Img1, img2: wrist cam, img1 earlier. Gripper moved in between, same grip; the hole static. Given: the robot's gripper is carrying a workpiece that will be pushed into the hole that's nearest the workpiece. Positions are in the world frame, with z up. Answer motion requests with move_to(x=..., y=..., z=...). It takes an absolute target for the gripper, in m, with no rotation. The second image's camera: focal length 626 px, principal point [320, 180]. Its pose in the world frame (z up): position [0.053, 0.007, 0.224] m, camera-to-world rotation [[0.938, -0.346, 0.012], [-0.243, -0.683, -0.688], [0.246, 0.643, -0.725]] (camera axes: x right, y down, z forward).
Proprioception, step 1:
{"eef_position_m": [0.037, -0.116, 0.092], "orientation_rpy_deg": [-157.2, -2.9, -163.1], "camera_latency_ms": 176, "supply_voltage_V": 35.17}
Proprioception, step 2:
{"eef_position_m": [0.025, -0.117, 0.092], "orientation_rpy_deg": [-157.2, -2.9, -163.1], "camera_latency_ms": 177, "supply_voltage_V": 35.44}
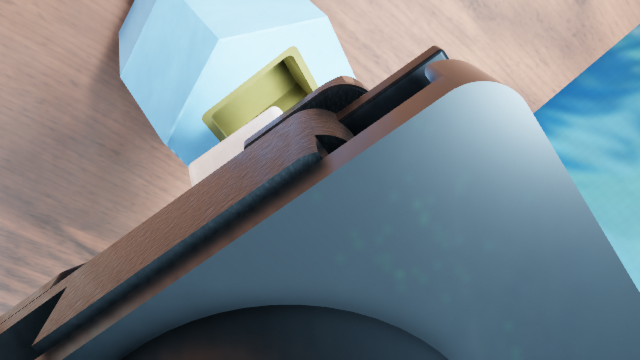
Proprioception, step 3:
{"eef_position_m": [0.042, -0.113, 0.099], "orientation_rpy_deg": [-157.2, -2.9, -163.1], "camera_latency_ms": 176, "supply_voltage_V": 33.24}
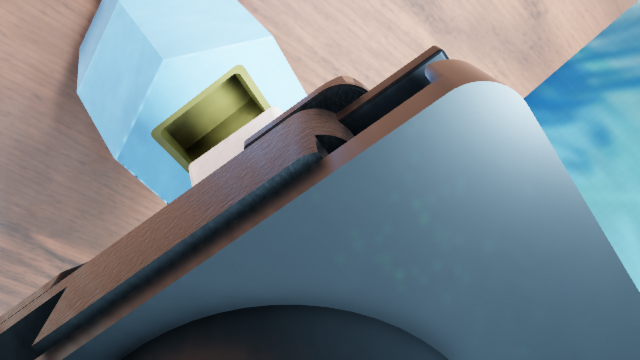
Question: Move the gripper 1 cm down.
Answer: move_to(x=0.042, y=-0.113, z=0.089)
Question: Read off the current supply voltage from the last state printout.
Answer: 33.24 V
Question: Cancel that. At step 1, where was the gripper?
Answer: [0.037, -0.116, 0.092]
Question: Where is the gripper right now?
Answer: [0.042, -0.113, 0.099]
